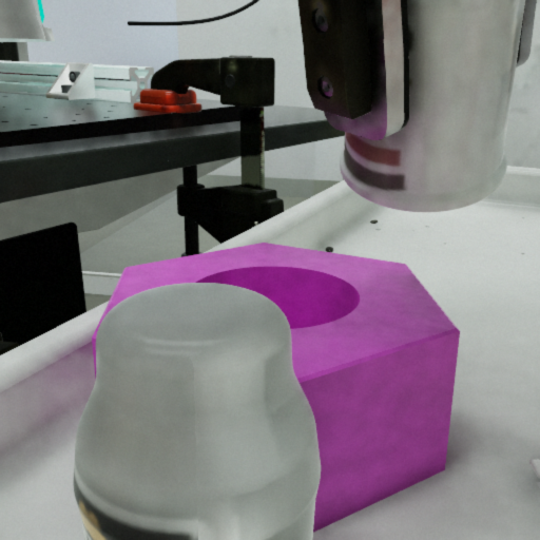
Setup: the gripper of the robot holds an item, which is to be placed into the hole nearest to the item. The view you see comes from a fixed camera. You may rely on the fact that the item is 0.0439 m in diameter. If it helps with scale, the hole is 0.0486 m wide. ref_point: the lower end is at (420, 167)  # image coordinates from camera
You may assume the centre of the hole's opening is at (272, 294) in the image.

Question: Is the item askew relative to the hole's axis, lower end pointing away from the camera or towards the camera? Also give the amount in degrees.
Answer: Away, 22 degrees

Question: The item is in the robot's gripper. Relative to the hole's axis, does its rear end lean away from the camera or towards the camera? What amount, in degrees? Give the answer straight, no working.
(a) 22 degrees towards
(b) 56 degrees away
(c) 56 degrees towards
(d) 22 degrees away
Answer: a

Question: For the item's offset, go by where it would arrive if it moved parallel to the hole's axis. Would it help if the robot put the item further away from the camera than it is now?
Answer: No

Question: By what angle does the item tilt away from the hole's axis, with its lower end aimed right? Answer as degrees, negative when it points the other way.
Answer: 3

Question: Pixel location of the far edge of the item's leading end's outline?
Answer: (415, 127)

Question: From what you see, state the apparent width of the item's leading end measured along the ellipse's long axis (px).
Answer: 166 px

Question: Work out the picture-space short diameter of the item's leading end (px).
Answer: 87 px

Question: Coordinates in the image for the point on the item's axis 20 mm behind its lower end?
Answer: (426, 99)

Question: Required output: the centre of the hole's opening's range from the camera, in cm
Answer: 18.5 cm

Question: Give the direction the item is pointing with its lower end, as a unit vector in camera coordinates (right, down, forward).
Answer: [0.08, 0.76, 0.65]

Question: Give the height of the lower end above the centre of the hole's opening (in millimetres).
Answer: 34.8 mm

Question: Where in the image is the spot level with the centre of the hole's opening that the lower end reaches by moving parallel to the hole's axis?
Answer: (411, 286)
